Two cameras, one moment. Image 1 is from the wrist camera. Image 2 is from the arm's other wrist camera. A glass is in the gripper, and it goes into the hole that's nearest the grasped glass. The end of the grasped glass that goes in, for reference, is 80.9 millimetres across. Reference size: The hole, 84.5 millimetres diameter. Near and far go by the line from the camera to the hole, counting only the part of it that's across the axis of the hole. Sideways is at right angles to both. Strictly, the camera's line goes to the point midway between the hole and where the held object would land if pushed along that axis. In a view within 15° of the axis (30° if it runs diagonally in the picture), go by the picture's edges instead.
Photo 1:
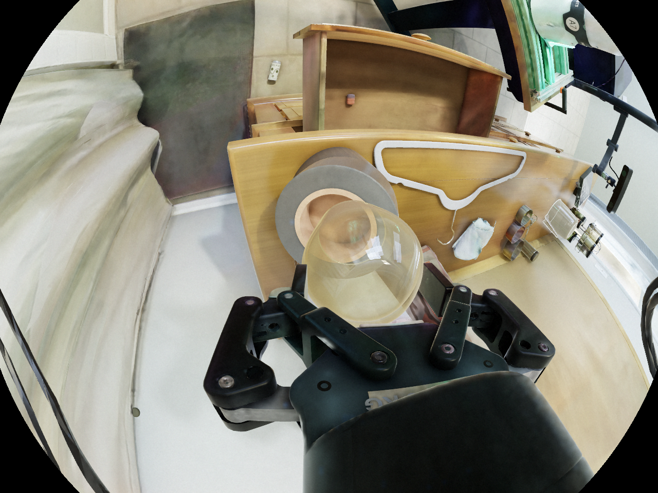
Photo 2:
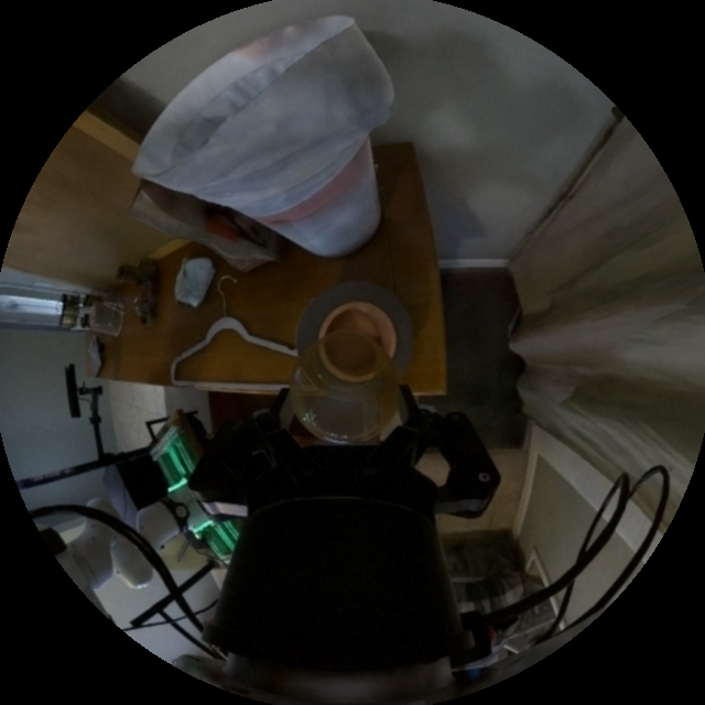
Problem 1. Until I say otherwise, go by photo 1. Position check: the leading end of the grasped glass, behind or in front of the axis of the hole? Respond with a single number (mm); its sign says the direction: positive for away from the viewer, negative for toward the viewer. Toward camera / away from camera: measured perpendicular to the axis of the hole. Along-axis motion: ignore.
-20.5
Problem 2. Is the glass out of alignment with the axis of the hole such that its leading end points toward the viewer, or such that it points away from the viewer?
Away
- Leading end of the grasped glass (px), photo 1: (352, 233)
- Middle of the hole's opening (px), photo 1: (334, 228)
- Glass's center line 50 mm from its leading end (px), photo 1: (359, 255)
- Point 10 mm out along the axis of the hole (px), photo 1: (332, 232)
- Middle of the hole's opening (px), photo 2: (358, 342)
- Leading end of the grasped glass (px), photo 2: (346, 361)
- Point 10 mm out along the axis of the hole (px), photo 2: (361, 343)
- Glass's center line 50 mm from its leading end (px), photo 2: (345, 380)
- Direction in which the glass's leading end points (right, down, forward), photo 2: [-0.01, -0.30, 0.95]
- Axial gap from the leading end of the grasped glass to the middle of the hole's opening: 34.7 mm
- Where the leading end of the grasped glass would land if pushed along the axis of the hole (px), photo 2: (339, 356)
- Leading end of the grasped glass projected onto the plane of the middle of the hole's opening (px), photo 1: (356, 219)
